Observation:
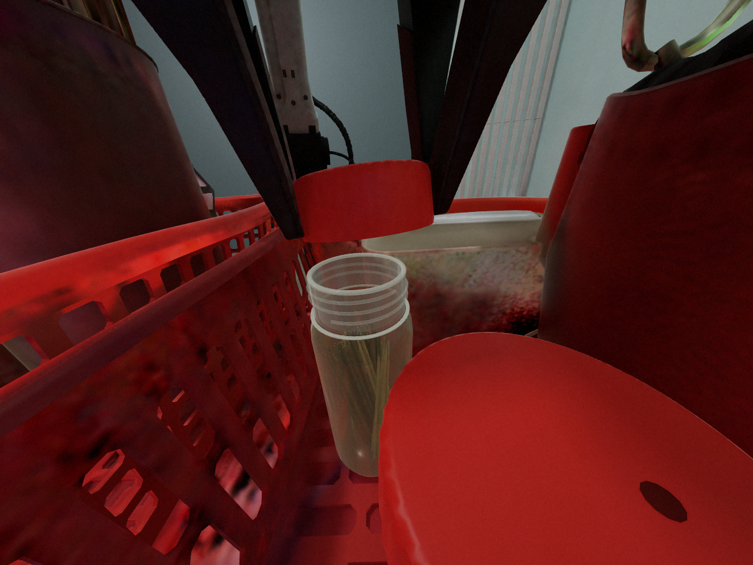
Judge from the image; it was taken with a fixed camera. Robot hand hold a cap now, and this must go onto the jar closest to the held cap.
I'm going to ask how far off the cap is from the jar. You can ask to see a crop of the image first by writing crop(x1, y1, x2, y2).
crop(250, 110, 490, 350)
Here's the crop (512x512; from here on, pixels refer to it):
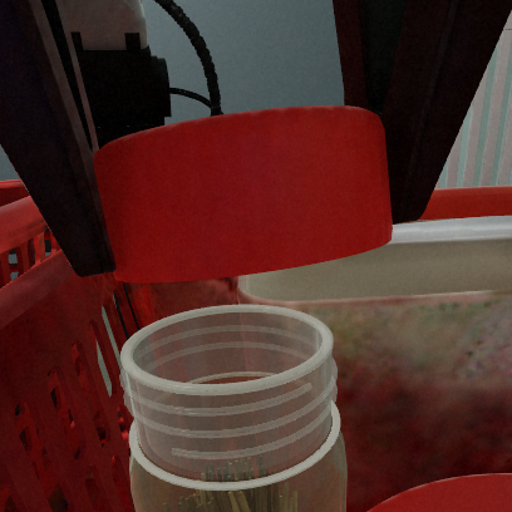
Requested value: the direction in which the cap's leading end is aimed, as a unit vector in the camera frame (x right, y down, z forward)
[0.13, 0.93, 0.34]
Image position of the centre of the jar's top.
(227, 337)
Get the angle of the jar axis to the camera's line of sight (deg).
67.6°
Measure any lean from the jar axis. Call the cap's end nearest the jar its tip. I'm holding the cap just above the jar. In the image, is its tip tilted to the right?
Yes
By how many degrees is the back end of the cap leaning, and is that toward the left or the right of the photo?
4.3°, toward the left.
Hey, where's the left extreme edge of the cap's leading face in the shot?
(117, 273)
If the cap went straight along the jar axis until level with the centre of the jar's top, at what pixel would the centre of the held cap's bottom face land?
(257, 329)
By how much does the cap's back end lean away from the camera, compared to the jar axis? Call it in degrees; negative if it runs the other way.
7.0
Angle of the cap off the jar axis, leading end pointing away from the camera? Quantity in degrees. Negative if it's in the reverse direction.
-7.0
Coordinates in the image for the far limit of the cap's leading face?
(249, 242)
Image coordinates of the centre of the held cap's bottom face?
(252, 254)
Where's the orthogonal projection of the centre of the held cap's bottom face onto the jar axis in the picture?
(220, 260)
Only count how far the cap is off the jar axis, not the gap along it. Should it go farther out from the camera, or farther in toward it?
Farther in toward the camera, 3 mm.
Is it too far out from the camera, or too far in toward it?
Too far out from the camera, 3 mm.
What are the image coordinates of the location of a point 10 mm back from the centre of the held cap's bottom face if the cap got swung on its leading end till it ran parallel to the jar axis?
(248, 186)
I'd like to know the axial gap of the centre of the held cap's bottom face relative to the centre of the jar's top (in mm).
13 mm
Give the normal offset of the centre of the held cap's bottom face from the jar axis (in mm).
6 mm
